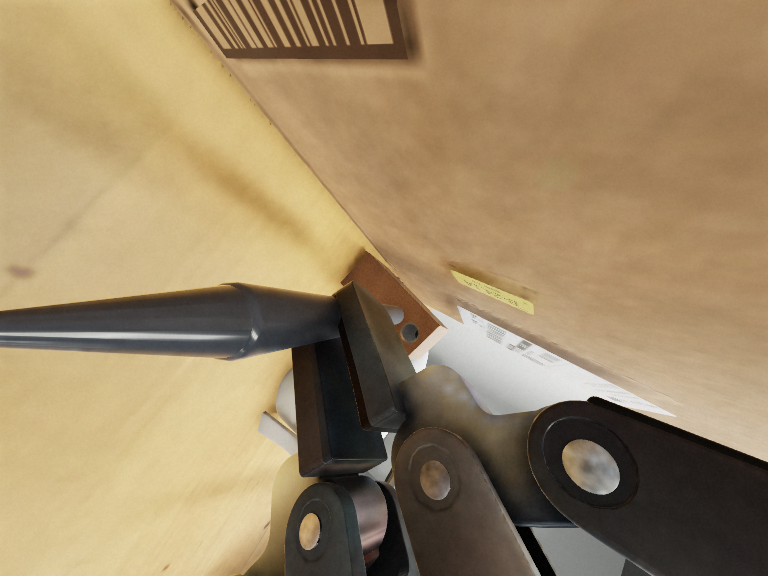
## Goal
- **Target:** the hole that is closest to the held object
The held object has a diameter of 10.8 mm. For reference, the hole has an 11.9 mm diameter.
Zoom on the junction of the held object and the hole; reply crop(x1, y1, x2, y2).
crop(350, 280, 450, 380)
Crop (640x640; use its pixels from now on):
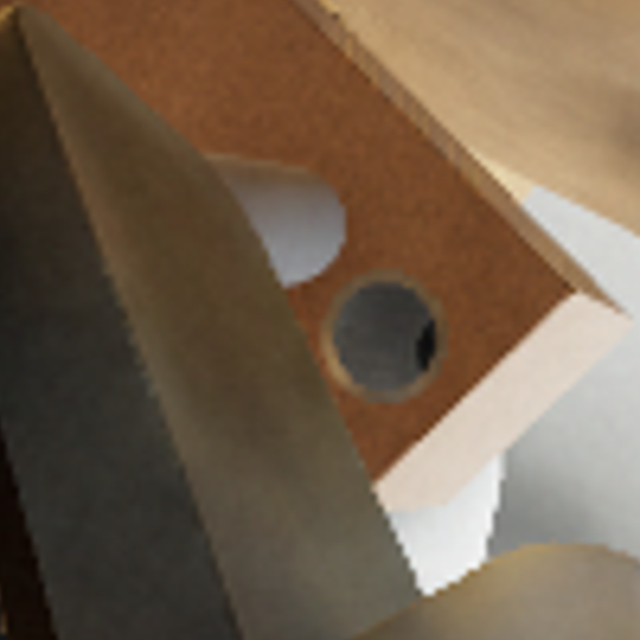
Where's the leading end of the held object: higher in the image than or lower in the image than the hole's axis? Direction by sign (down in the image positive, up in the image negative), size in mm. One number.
-8
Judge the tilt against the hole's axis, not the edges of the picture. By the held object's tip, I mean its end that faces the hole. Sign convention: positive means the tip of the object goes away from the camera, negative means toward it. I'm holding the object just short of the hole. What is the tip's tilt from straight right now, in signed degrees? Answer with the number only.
11
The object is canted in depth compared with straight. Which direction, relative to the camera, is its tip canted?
Away from the camera
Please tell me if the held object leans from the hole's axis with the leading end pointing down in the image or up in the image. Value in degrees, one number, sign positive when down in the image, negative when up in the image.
-5
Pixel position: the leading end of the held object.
(290, 223)
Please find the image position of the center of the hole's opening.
(384, 336)
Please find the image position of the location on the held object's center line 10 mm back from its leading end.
(269, 224)
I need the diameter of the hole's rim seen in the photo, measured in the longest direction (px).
110
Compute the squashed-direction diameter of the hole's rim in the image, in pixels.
103
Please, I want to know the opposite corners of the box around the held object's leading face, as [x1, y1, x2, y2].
[235, 167, 347, 280]
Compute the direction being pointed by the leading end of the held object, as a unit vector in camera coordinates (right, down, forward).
[0.23, 0.10, 0.97]
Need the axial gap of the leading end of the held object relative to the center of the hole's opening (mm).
33
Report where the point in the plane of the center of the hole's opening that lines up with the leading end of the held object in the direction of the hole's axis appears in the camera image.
(389, 261)
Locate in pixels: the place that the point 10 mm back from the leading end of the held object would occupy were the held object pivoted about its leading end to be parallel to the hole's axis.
(252, 209)
